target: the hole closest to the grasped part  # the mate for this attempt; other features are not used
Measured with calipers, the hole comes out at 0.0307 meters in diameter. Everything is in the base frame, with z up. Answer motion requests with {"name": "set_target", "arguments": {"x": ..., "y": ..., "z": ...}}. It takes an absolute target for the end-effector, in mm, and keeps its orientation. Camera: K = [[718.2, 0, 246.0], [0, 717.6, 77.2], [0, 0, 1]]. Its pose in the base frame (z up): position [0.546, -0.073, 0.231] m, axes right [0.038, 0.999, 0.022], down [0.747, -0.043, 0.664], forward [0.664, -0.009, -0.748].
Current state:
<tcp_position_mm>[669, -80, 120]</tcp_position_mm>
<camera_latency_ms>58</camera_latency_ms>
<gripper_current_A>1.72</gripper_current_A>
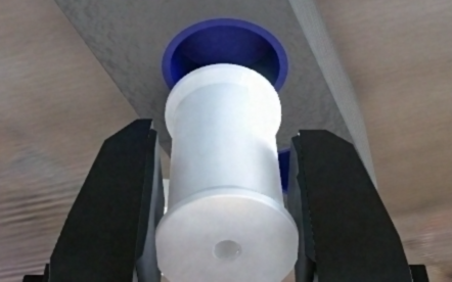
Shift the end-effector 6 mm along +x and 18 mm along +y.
{"name": "set_target", "arguments": {"x": 675, "y": -62, "z": 120}}
